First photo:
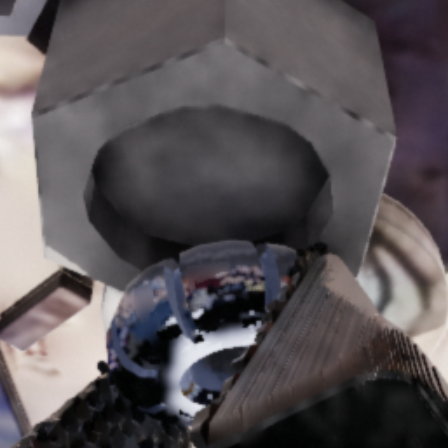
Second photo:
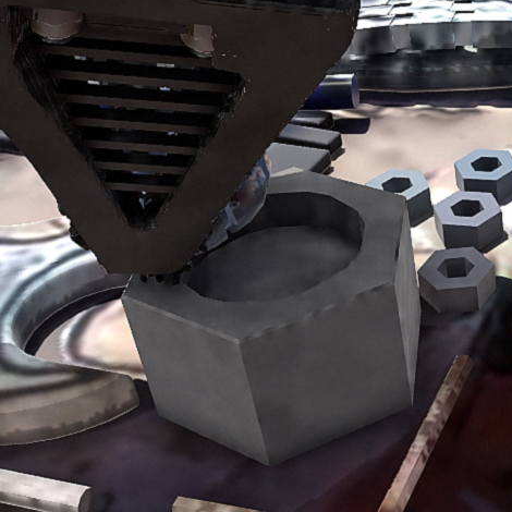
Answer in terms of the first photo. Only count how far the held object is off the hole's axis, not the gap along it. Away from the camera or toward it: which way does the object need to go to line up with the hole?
toward

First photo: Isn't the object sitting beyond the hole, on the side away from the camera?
Yes

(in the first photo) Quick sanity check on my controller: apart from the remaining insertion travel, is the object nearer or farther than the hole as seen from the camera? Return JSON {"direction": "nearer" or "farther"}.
{"direction": "farther"}

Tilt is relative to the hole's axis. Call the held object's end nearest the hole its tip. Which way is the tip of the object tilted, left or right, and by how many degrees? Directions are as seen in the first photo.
Left, 10 degrees

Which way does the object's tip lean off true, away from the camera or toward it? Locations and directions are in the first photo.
Toward

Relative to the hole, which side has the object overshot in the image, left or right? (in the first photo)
Right

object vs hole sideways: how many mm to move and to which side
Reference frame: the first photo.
2 mm, left

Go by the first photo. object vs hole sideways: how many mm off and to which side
2 mm, right
